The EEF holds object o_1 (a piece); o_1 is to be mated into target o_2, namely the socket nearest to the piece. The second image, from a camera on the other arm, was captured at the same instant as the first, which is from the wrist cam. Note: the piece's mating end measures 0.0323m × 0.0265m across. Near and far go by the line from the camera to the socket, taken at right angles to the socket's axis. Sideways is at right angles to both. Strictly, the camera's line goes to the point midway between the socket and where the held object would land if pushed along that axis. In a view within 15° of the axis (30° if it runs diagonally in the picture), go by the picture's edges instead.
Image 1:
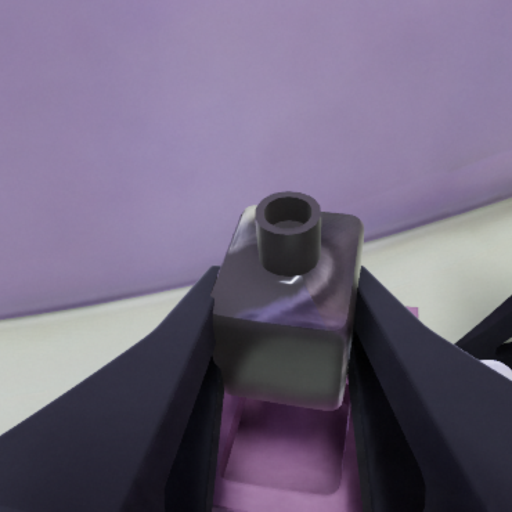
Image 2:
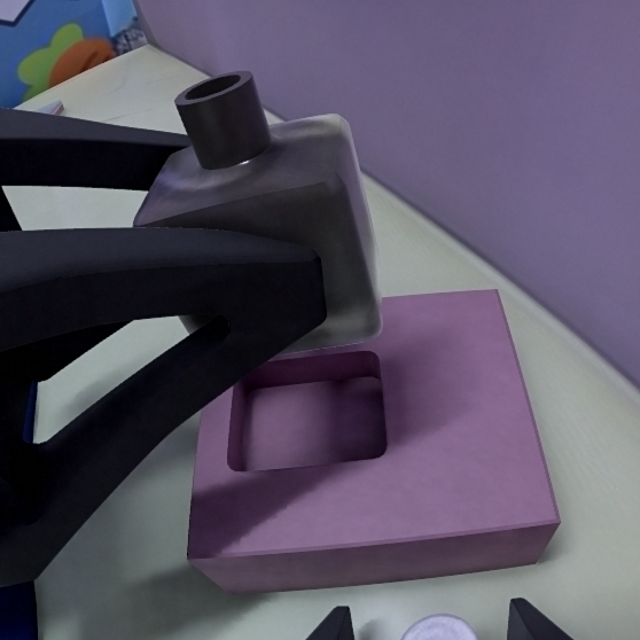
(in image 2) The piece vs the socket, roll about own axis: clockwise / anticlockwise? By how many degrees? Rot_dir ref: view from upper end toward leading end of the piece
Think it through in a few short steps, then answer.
Across its leading end, its midline runs from (216, 318) to (381, 291)
Matched to the socket, that would run from (216, 319) to (381, 289)
So it's rolled about 1° clockwise
Answer: Clockwise, 1°

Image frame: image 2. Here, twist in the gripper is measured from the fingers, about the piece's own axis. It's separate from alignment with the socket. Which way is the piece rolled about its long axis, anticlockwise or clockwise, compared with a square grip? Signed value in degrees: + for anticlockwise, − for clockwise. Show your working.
Across its leading end, its midline runs from (216, 318) to (381, 291)
Square in the fingers, that would run from (215, 331) to (378, 279)
So it's rolled about 12° clockwise
Answer: -12

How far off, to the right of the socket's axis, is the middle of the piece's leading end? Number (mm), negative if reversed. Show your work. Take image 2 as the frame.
Leading end at (295, 304), socket at (304, 407)
Gap along the axis ≈ 31.9 mm
Pushed straight in, it lands at (322, 403)
Its miss has a component of 17.7 px to the right
Scale that way ≈ 4.33 px/mm
Offset = 17.7 / 4.33 = 4.1 mm
Answer: 4.1

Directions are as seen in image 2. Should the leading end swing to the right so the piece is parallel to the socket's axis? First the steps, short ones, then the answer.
Leading end at (295, 304)
30 mm back along its center line: (247, 165)
If it were straight, that would be at (262, 161)
The difference has a component of 15.8 px to the left
At about 6.85 px/mm, that's 15.8 / 6.85 = 2.3 mm
Its upper end leans asin(2.3 / 30) = 4° that way, so its leading end points to the right
Answer: No
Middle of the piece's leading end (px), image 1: (292, 347)
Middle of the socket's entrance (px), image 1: (289, 429)
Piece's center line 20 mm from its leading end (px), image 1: (294, 293)
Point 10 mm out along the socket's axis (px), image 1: (290, 411)
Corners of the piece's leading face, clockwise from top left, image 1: (253, 288), (357, 302), (340, 416), (217, 395)
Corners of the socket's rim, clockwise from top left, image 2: (235, 365), (379, 349), (388, 457), (225, 474)
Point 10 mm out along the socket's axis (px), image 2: (296, 381)
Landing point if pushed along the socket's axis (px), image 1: (289, 417)
